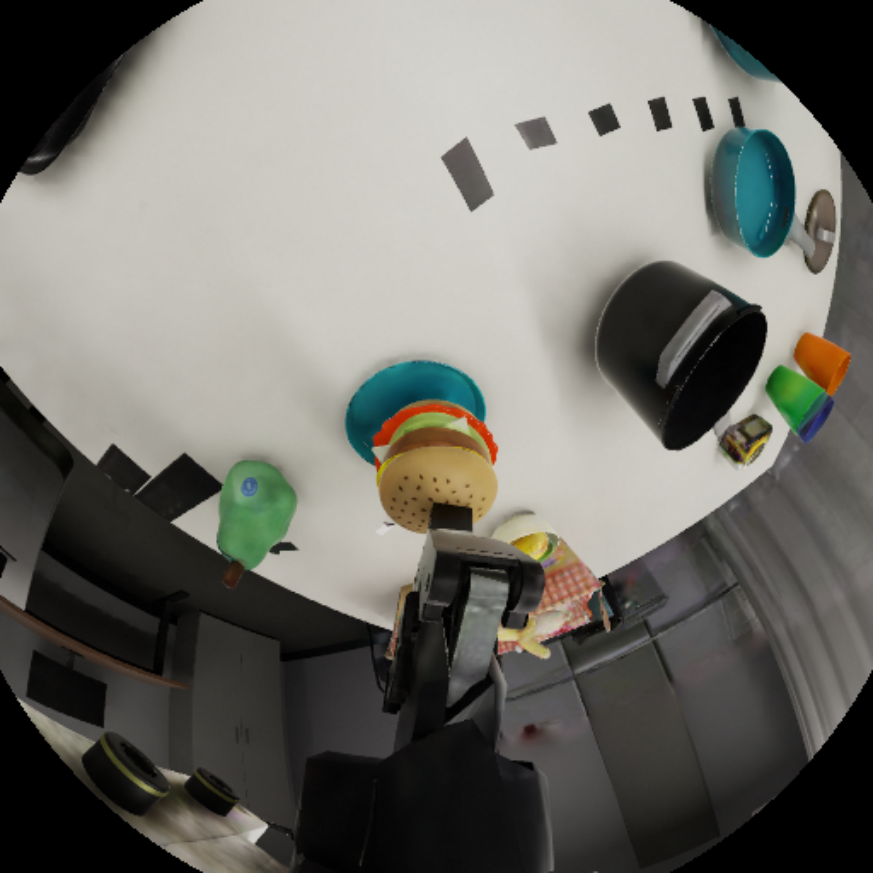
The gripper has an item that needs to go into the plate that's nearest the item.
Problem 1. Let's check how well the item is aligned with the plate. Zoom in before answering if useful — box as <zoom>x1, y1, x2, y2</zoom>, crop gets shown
<zoom>290, 260, 570, 540</zoom>
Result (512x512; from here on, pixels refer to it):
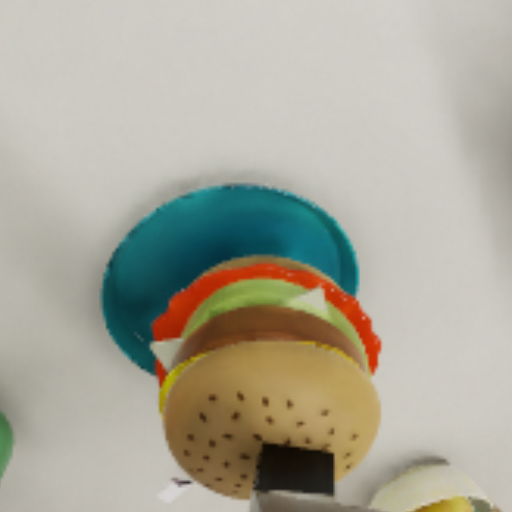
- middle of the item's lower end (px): [264, 333]
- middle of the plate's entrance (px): [232, 300]
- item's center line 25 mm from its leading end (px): [266, 379]
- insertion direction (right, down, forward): [-0.19, -0.65, 0.73]
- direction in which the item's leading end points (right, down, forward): [-0.03, -0.61, 0.79]
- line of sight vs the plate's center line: 40°
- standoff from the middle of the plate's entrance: 14 mm
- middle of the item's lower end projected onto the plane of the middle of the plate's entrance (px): [257, 308]
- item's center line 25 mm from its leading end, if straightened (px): [277, 382]
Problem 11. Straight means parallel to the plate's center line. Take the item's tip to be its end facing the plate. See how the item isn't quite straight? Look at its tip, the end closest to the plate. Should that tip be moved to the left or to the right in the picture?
Left
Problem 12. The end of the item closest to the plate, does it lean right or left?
It leans right.
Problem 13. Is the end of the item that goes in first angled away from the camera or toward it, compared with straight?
away
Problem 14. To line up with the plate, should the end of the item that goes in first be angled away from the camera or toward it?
toward
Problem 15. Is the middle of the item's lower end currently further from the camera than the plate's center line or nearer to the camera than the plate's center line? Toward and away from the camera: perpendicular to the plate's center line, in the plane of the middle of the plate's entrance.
further
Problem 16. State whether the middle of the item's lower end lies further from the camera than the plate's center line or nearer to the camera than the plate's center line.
further
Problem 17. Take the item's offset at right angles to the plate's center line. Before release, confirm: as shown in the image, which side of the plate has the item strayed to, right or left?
Right
